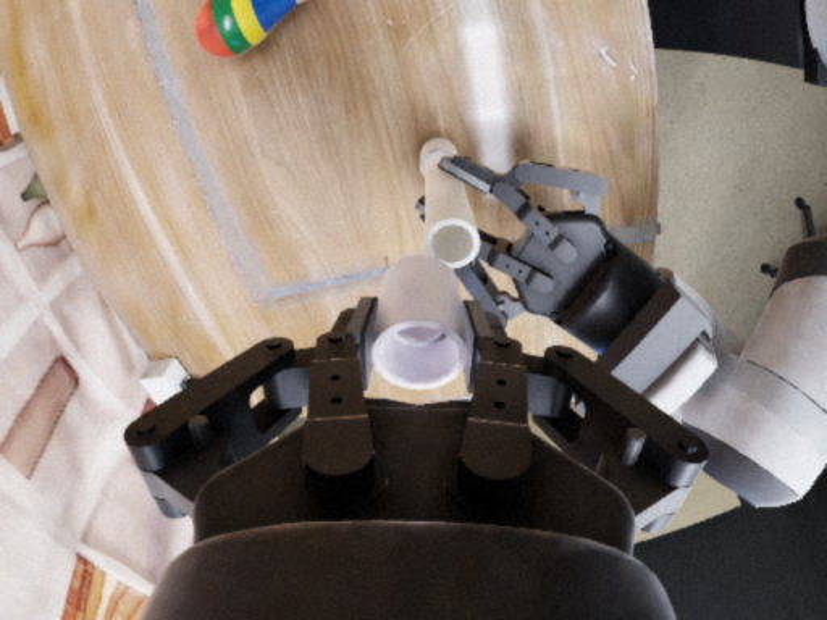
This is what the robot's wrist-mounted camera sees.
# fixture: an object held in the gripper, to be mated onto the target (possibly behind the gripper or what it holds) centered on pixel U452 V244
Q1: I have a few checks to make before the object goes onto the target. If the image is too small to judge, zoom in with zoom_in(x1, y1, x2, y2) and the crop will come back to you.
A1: zoom_in(310, 170, 530, 390)
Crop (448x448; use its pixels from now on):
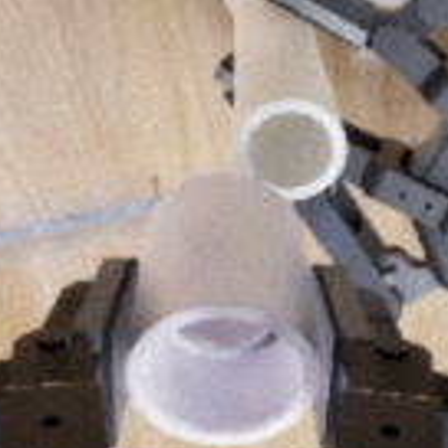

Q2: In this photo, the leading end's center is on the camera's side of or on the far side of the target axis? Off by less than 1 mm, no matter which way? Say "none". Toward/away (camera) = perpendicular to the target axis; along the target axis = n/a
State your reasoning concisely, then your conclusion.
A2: Leading end at [224, 240], target at [290, 152]
Gap along the axis ≈ 25.3 mm
Pushed straight on, it lands at [225, 184]
Its miss has a component of 29.5 px away from the camera
Scale that way ≈ 3.66 px/mm
Offset = 29.5 / 3.66 = 8.1 mm
=> far side

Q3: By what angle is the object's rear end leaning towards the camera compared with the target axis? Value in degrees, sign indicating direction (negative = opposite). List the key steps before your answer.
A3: If it were straight, the object would be seen about 33° from end-on
It's seen about 34° from end-on
Its rear end leans 34 - 33 = 1° away from the camera, so its leading end points towards the camera
=> -1

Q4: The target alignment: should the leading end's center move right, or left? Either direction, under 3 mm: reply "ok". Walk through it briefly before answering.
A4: Leading end at [224, 240], target at [290, 152]
Gap along the axis ≈ 25.3 mm
Pushed straight on, it lands at [225, 184]
Its miss has a component of 66.4 px left
Scale that way ≈ 4.18 px/mm
Offset = 66.4 / 4.18 = 15.9 mm
=> right

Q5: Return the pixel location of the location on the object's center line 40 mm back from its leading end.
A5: [222, 367]

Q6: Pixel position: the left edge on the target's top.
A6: [233, 154]

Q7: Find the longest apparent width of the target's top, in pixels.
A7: 113 px

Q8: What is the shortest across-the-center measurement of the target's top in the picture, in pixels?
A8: 99 px

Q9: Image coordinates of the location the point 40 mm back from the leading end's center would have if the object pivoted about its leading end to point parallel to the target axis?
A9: [220, 364]
